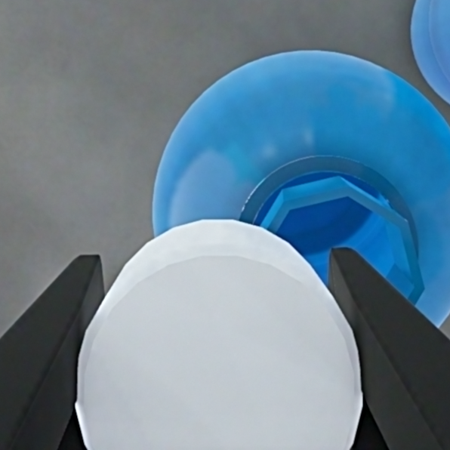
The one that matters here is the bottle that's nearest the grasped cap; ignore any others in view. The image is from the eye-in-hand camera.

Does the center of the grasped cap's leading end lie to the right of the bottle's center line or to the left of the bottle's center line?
left

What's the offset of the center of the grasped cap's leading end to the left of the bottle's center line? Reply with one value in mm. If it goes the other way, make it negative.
16.4

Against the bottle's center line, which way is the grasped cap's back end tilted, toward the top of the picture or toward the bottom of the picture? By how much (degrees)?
up, 1°

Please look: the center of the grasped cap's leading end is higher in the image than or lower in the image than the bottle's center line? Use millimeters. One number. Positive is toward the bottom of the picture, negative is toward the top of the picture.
6.3

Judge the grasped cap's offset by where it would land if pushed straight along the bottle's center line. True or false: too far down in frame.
True

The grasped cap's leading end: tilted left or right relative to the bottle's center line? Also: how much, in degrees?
left, 4°

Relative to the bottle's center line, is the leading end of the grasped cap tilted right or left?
left

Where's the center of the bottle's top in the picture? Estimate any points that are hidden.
[335, 273]

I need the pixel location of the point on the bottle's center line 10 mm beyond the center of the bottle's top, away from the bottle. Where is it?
[341, 287]

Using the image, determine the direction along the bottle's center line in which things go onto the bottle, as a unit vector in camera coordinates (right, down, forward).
[0.06, 0.06, 1.00]

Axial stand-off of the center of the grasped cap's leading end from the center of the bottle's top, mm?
Hard to tell from nearly end-on: about 0 to 14 mm. A look from the side would help.

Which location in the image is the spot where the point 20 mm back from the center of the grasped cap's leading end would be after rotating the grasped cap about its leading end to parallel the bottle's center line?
[205, 383]

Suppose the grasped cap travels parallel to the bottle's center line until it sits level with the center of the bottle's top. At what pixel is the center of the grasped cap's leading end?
[222, 316]
